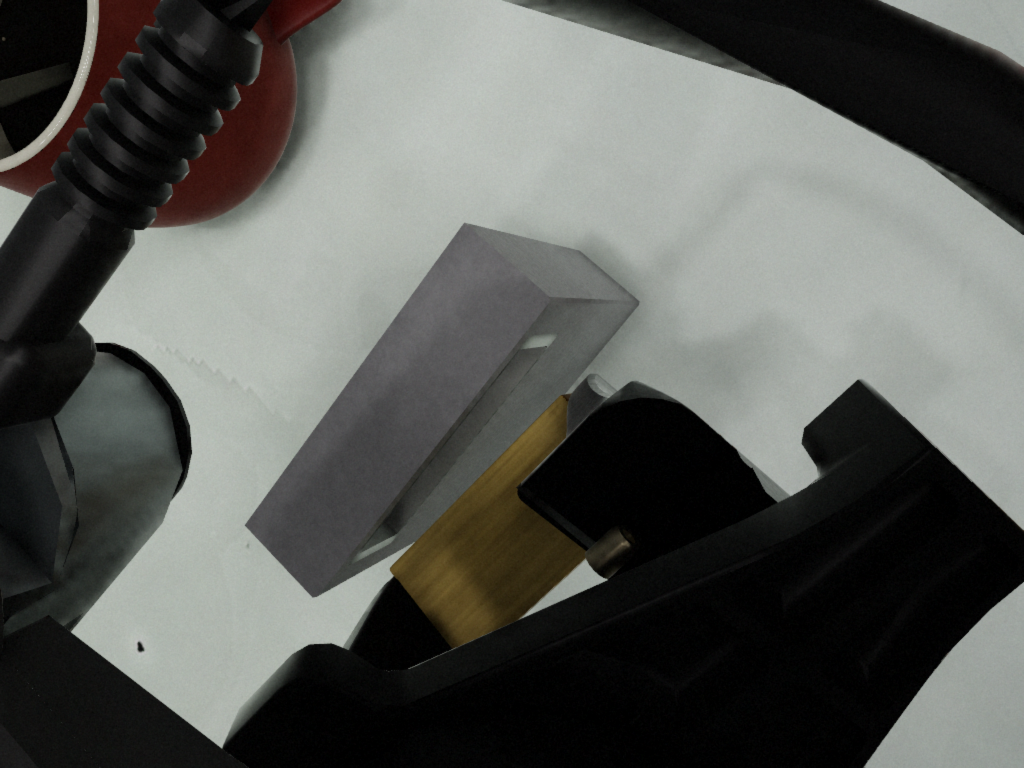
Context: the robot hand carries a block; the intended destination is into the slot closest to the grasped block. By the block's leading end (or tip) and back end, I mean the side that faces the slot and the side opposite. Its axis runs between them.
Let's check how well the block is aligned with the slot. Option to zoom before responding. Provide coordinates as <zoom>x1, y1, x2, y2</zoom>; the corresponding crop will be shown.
<zoom>240, 170, 700, 630</zoom>
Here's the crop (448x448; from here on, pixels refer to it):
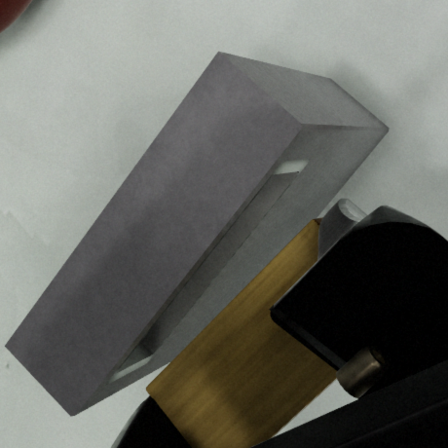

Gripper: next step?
Tilt the block's back end 5° up in the image, pivoting on its leading end. Shift the block 2 mm farther from the camera. Then slide it straight in.
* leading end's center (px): (237, 302)
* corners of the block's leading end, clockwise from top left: (312, 217), (333, 213), (173, 374), (143, 389)
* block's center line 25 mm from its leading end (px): (310, 386)
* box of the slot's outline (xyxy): [115, 171, 300, 374]
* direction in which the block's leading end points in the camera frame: [-0.65, -0.72, 0.22]
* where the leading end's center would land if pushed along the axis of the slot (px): (205, 271)
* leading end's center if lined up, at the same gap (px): (239, 302)
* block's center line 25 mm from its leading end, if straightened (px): (317, 379)
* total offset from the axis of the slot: 2 mm
